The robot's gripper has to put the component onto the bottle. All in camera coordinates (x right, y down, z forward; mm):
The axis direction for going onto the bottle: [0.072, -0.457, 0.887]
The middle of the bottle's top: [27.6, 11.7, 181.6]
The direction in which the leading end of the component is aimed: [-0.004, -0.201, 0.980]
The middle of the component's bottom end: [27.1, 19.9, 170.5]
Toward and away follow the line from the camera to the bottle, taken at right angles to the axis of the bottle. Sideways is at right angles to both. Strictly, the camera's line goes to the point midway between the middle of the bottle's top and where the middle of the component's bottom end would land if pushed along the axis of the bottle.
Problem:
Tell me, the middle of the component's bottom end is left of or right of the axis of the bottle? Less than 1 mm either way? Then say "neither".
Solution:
neither

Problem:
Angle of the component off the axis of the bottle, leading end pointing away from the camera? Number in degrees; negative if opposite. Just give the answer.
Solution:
15

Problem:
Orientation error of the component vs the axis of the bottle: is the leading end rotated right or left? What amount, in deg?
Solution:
7 degrees left

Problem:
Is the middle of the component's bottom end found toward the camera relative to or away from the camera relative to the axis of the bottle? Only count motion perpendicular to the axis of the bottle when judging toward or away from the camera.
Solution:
away
